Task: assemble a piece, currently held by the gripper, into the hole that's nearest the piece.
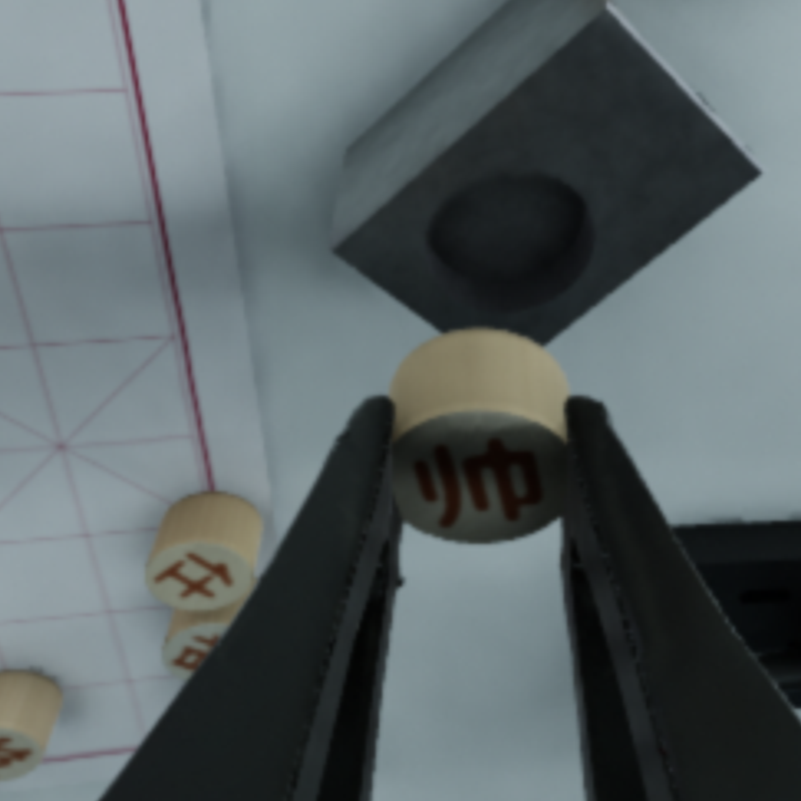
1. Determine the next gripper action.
Tilt the piece's back end 5.4° to the right, pivoting on its leading end. Shift the piece 8.2 mm to the right and 4.2 mm nearer to the camera. Then slide it straight in.
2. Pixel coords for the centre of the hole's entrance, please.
(510, 244)
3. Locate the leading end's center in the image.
(479, 391)
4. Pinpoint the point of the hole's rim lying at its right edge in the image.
(595, 229)
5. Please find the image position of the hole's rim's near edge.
(500, 171)
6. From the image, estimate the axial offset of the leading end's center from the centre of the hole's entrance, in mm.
23.9
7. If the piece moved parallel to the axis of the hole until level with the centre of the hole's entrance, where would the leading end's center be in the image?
(466, 271)
